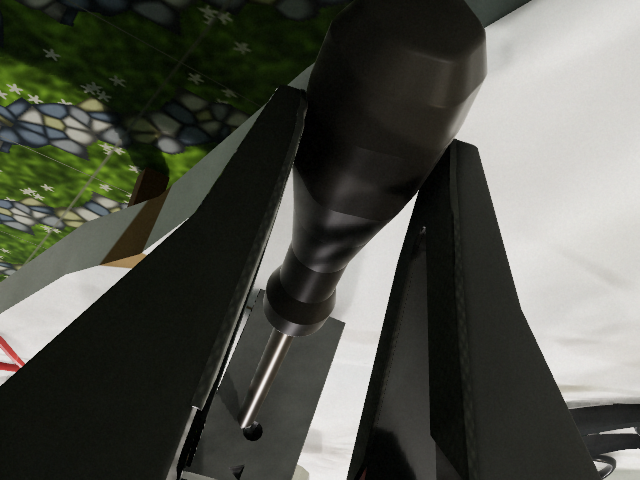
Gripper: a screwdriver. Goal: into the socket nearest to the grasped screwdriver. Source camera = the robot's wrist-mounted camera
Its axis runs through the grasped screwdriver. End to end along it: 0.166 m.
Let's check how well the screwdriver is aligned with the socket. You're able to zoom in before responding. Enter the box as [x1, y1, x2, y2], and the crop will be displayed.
[190, 370, 290, 470]
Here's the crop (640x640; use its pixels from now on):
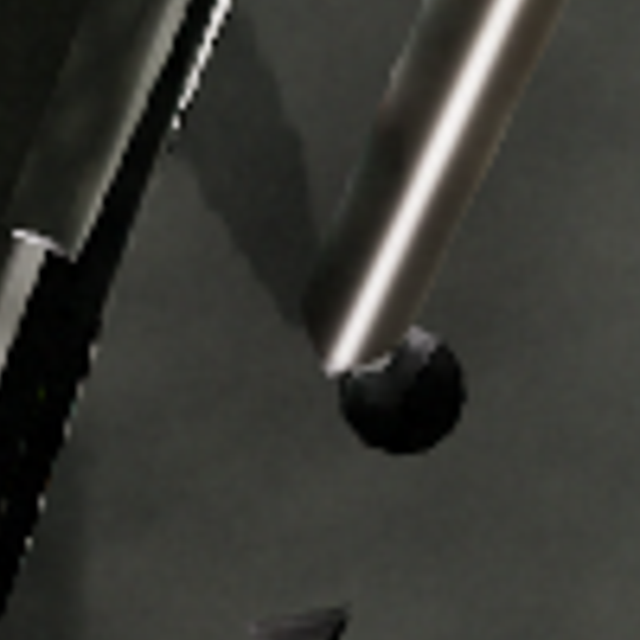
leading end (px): (337, 354)
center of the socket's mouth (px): (402, 390)
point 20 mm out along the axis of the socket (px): (450, 312)
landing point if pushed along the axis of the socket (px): (332, 363)

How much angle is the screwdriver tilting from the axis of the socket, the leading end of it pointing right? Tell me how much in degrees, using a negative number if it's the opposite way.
-2

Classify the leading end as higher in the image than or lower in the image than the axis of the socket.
higher

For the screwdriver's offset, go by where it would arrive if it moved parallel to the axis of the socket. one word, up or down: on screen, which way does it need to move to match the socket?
down

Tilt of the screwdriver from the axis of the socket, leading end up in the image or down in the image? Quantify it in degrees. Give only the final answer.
9° down

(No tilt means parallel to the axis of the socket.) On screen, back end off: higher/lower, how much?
Higher, 9°
